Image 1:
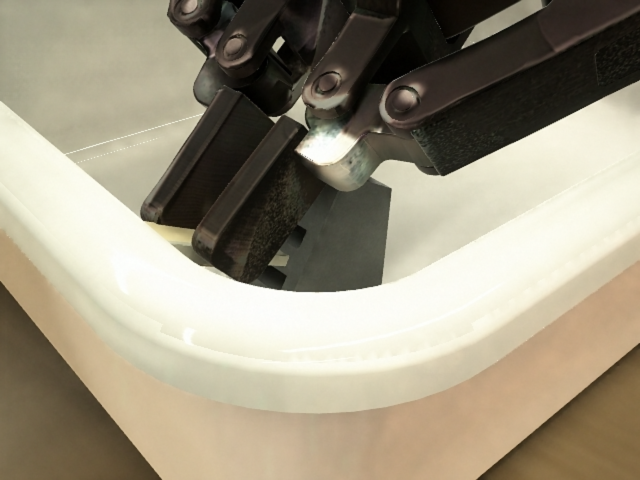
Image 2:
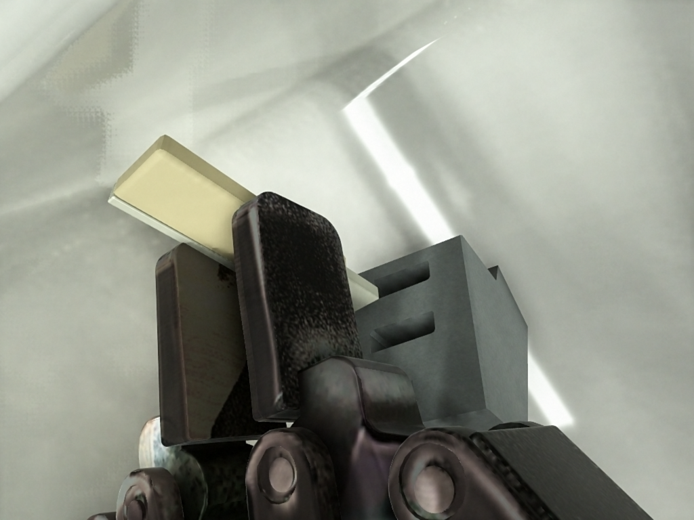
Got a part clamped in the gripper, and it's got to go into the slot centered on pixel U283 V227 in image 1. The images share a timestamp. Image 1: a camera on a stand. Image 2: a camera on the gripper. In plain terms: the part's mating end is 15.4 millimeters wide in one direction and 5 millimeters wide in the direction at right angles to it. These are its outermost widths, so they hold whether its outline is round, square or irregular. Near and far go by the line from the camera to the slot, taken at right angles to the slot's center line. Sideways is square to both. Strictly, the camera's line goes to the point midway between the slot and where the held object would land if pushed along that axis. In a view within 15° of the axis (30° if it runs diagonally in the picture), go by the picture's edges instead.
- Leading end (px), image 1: (271, 252)
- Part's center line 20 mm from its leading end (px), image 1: (224, 247)
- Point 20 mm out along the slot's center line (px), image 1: (232, 218)
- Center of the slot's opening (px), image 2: (401, 332)
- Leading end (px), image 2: (358, 304)
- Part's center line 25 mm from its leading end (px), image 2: (275, 253)
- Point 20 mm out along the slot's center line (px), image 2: (352, 288)
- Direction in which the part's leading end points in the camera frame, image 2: [0.67, 0.45, 0.59]
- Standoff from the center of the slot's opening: 7.8 mm
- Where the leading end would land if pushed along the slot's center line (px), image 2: (376, 319)
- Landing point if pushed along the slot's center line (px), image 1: (290, 254)

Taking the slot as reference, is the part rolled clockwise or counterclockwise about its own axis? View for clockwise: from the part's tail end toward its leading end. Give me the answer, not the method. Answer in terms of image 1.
Counterclockwise

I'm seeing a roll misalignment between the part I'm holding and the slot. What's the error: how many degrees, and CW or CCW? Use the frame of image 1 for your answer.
3.3° CCW

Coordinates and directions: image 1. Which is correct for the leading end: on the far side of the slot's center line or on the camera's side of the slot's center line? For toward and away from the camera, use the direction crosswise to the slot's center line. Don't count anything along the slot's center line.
Camera's side

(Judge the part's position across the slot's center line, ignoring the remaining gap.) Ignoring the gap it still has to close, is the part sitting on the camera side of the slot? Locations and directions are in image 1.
Yes

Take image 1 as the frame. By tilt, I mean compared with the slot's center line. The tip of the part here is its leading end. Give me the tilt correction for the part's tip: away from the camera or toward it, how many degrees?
Toward the camera, 8.3°

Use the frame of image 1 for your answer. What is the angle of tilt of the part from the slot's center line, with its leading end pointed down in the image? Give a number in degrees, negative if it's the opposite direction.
-1.1

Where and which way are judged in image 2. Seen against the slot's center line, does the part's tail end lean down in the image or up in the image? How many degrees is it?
7.4° down
